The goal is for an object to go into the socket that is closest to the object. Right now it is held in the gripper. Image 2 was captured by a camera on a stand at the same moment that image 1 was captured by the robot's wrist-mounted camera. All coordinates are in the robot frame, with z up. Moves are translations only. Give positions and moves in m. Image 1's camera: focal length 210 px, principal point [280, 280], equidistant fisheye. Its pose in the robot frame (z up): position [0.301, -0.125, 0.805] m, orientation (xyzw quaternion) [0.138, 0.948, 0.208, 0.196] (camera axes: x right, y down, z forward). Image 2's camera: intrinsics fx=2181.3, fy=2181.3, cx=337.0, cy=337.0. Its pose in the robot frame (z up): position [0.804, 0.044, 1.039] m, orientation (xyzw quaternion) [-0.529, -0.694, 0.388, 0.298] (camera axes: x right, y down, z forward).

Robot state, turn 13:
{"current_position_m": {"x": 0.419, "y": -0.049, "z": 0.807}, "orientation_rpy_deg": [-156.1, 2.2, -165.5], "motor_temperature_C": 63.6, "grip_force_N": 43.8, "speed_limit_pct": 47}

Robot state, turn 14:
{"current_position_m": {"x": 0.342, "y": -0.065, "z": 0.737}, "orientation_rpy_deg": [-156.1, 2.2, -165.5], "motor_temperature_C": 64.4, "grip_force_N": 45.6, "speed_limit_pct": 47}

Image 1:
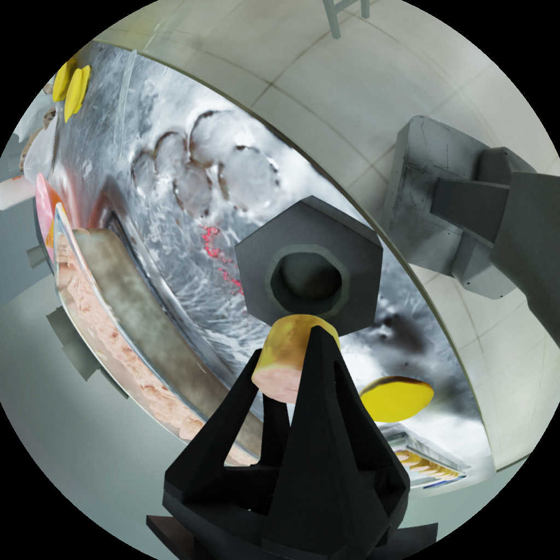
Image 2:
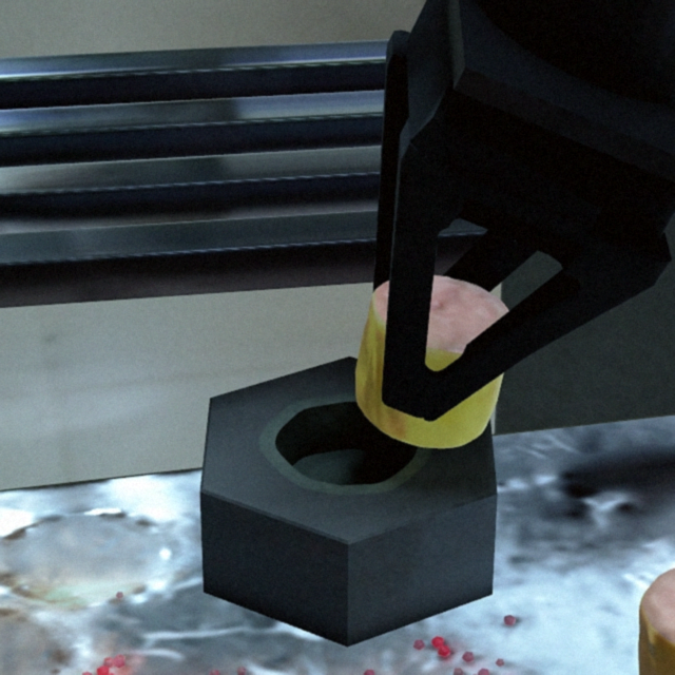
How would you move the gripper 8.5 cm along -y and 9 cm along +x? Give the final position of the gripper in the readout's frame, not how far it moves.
{"x": 0.432, "y": -0.150, "z": 0.737}
